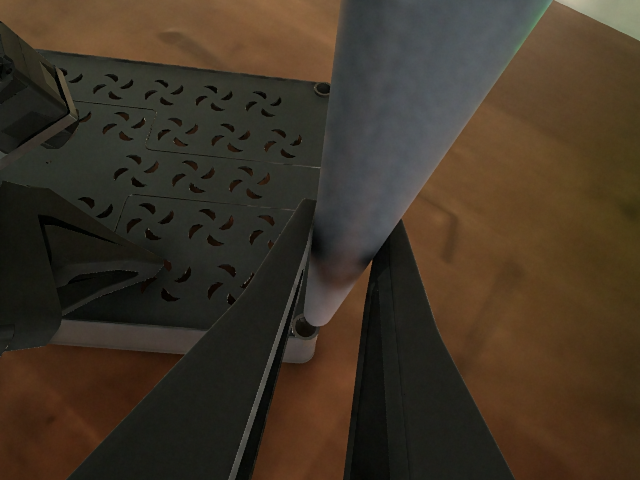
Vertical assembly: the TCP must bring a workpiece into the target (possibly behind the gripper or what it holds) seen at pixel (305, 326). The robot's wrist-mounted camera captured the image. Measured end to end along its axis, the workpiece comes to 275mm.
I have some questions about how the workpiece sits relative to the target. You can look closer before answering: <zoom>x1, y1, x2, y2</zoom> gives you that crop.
<zoom>260, 250, 360, 350</zoom>
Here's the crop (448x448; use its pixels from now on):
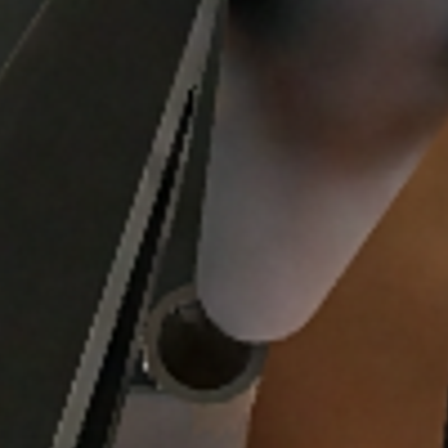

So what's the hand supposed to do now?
Swing the workpiece's top 11 degrees farther from the camera, pivoting on its bottom. Shift the workpiece 5 mm left and 7 mm closer to the camera. Then slide it straight in.

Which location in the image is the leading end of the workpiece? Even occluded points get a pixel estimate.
(253, 294)

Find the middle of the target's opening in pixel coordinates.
(205, 342)

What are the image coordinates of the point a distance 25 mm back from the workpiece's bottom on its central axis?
(263, 267)

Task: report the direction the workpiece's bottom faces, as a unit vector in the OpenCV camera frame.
[-0.06, 0.31, 0.95]

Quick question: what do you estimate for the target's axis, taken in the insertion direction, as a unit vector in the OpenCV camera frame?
[-0.09, 0.47, 0.88]

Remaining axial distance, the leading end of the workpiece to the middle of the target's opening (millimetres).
4 mm

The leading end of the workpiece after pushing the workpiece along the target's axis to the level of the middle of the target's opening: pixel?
(250, 302)
